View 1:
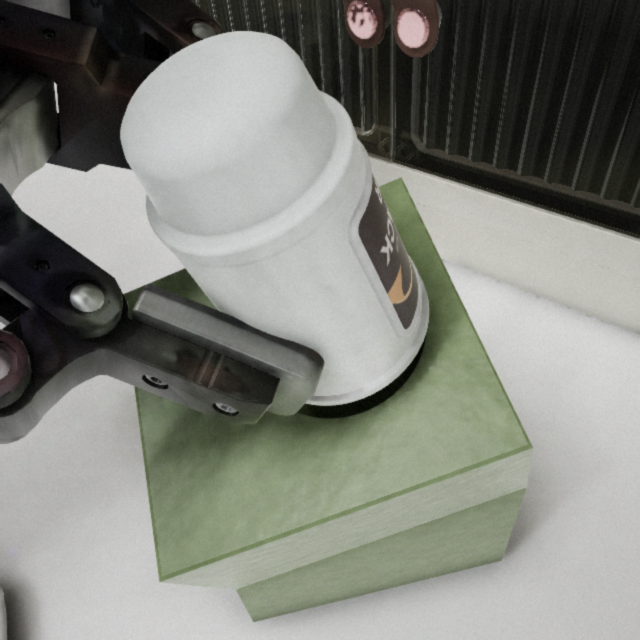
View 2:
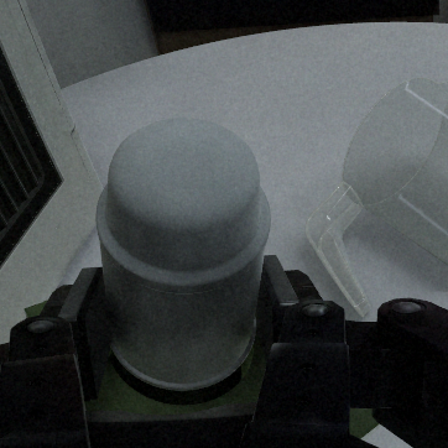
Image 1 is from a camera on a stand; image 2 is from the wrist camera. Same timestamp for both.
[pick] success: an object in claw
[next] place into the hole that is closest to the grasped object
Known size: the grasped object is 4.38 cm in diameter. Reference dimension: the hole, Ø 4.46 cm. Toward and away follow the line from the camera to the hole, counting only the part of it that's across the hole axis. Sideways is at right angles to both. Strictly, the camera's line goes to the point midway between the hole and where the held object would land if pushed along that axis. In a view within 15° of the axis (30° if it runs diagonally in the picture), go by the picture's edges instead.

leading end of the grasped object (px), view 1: (339, 322)
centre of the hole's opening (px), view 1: (336, 331)
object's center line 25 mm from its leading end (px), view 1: (301, 262)
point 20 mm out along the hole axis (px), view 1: (313, 293)
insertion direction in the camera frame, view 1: [0.27, 0.43, 0.86]
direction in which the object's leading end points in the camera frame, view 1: [0.34, 0.50, 0.80]
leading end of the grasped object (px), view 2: (181, 323)
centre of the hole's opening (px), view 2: (180, 337)
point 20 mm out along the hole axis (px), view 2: (186, 301)
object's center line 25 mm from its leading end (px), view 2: (183, 280)
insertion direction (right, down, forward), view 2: [-0.09, 0.79, 0.61]
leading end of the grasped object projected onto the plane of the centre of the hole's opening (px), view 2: (179, 331)
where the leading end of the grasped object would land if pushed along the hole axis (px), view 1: (344, 331)

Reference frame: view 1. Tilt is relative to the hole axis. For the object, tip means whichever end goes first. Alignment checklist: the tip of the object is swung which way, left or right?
right

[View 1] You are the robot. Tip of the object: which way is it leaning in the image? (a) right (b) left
a

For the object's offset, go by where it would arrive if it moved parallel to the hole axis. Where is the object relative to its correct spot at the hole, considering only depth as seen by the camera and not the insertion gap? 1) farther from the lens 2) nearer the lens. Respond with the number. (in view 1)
2

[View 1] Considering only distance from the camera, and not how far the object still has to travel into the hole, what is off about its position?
It is too close to the camera

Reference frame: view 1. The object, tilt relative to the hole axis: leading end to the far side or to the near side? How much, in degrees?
near side, 6°

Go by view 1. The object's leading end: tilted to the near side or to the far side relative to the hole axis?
near side

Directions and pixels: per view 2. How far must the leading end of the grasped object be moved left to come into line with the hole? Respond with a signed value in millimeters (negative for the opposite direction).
-1
